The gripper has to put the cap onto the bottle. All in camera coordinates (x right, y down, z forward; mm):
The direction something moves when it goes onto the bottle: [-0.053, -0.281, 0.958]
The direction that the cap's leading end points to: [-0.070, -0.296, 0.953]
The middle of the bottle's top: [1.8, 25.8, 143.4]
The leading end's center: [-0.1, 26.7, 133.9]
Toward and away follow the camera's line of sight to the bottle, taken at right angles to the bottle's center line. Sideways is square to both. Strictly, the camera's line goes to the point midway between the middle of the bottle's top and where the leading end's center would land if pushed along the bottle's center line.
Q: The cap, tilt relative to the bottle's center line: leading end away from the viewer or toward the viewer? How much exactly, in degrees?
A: 1° toward
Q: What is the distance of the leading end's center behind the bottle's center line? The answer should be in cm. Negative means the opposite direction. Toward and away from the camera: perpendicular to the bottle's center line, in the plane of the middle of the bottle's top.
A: -0.20
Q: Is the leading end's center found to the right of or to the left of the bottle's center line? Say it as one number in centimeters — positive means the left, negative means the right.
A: +0.22
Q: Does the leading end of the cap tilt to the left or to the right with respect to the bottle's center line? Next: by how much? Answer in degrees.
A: 1° left
